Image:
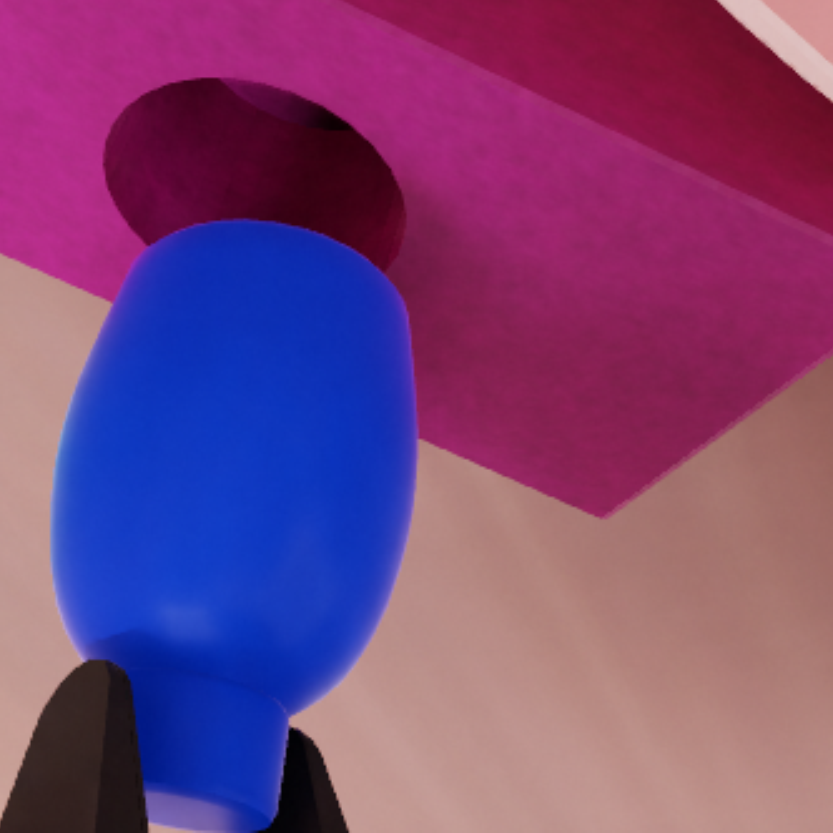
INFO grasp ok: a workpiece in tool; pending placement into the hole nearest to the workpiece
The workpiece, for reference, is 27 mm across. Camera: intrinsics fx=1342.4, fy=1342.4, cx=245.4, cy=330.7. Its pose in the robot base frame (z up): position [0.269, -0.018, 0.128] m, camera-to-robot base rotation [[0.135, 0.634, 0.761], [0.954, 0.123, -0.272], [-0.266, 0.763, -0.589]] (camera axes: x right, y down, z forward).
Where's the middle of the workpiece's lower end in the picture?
[267, 298]
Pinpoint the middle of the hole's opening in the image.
[251, 199]
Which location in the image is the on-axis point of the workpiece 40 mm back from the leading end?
[178, 796]
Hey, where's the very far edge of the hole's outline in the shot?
[221, 290]
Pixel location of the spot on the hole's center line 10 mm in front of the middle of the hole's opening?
[220, 283]
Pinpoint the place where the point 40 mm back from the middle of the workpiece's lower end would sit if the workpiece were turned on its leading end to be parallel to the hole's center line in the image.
[108, 763]
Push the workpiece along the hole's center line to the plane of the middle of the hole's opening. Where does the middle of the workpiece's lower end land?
[303, 194]
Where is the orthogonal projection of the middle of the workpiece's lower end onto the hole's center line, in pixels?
[213, 301]
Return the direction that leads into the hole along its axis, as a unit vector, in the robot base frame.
[0.00, 0.00, -1.00]
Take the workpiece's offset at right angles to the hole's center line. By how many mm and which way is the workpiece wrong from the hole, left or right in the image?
4.1 mm right
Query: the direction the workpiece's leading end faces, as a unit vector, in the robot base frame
[-0.12, -0.09, -0.99]
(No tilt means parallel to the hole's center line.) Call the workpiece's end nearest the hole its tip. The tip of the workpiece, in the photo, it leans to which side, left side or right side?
left
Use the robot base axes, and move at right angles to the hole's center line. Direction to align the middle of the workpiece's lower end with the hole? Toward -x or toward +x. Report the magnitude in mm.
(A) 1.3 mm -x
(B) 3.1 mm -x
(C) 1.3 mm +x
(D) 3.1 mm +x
C
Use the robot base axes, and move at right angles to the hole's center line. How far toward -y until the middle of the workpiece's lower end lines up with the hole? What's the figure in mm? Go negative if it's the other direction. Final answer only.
4.9
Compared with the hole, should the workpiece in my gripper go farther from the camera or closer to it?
It should go farther from the camera.
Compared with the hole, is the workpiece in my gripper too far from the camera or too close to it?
It's too close to the camera.
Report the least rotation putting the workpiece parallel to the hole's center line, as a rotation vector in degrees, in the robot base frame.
[5, -7, 0]
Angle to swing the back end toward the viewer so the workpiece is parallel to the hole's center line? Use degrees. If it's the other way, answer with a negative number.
4
